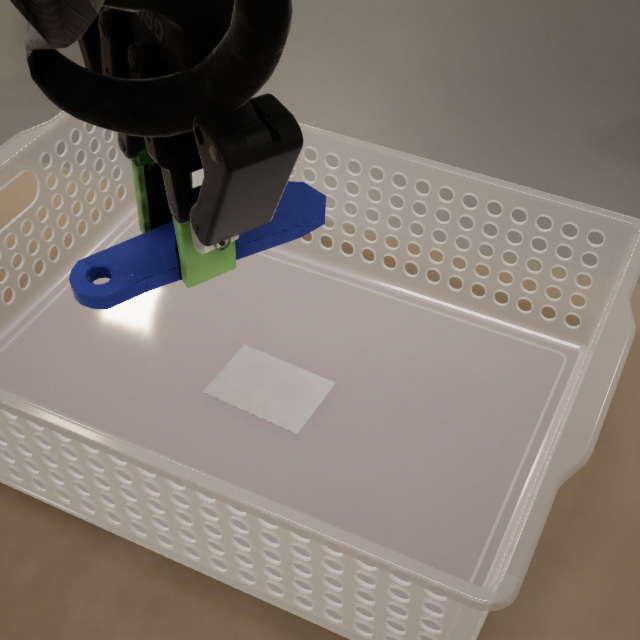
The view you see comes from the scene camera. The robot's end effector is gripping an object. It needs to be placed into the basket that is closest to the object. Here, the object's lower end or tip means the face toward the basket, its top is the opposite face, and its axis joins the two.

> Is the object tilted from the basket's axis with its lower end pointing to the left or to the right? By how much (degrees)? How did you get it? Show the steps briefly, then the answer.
Lower end at x=204, y=250
10 mm back along its center line: x=202, y=232
If it were straight, that would be at x=203, y=231
The difference has a component of 0.4 px to the left
At about 2.47 px/mm, that's 0.4 / 2.47 = 0.2 mm
Its top leans asin(0.2 / 10) = 1° that way, so its lower end points to the right
Answer: 1° right

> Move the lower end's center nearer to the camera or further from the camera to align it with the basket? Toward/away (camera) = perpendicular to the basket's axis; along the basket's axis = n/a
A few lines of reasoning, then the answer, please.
Lower end at x=204, y=250, basket at x=255, y=266
Gap along the axis ≈ 3.6 mm
Pushed straight in, it lands at x=205, y=257
Its miss has a component of 12.0 px further from the camera
Scale that way ≈ 1.54 px/mm
Offset = 12.0 / 1.54 = 7.8 mm
Answer: nearer

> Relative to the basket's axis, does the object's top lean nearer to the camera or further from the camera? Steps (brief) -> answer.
If it were straight, the object would be seen about 51° from end-on
It's seen about 46° from end-on
Its top leans 51 - 46 = 5° nearer to the camera, so its lower end points further from the camera
Answer: nearer

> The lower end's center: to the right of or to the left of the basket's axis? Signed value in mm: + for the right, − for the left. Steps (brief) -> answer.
Lower end at x=204, y=250, basket at x=255, y=266
Gap along the axis ≈ 3.6 mm
Pushed straight in, it lands at x=205, y=257
Its miss has a component of 49.6 px to the left
Scale that way ≈ 2.42 px/mm
Offset = 49.6 / 2.42 = 20.5 mm
Answer: -20.5

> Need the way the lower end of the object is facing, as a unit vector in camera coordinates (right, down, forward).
[-0.01, 0.67, 0.74]
